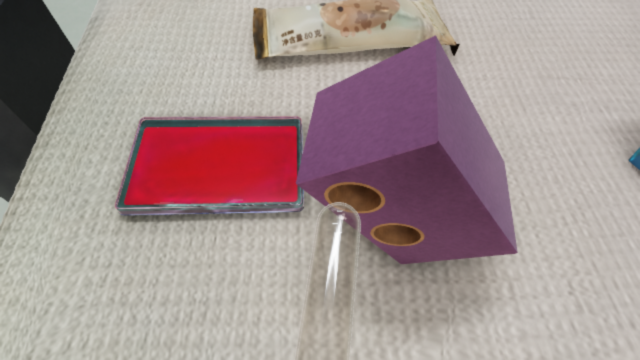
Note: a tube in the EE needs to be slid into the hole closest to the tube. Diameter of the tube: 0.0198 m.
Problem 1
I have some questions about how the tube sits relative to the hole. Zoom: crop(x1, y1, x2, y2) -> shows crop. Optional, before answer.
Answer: crop(230, 140, 450, 360)
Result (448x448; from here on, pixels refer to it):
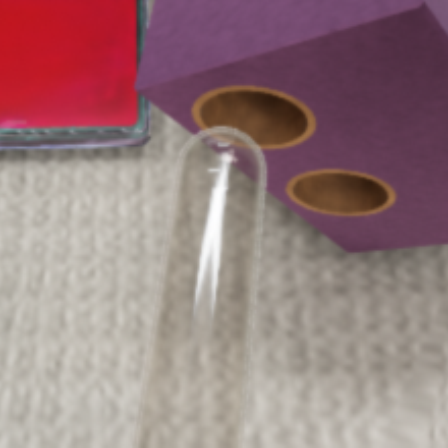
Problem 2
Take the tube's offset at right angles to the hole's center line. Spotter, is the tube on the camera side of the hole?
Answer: Yes
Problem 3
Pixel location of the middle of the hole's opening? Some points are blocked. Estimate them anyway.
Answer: (253, 119)
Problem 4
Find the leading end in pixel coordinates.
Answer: (226, 132)
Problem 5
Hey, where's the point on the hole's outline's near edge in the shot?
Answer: (257, 91)
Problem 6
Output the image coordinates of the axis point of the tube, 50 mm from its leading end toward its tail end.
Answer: (197, 362)
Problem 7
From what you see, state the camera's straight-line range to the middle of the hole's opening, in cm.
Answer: 16.8 cm
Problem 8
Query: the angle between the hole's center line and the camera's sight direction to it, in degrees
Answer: 60°
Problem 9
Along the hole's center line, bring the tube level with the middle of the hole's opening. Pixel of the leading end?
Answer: (229, 112)
